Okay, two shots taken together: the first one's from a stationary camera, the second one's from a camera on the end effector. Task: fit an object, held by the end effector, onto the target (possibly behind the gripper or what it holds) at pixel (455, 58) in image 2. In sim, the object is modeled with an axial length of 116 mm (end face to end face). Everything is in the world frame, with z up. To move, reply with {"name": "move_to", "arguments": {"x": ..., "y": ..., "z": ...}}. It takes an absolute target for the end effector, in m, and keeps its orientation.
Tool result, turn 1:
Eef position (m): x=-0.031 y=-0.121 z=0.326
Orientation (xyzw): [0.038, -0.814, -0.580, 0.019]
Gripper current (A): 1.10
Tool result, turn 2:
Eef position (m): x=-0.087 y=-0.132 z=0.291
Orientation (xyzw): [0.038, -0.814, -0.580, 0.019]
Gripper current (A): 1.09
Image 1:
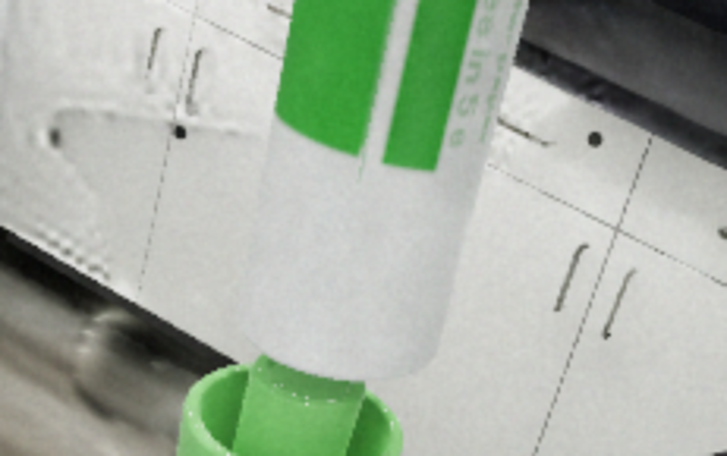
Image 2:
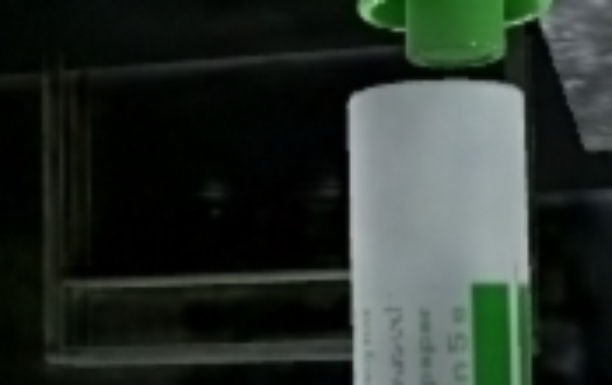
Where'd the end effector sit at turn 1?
x=-0.031 y=-0.121 z=0.326
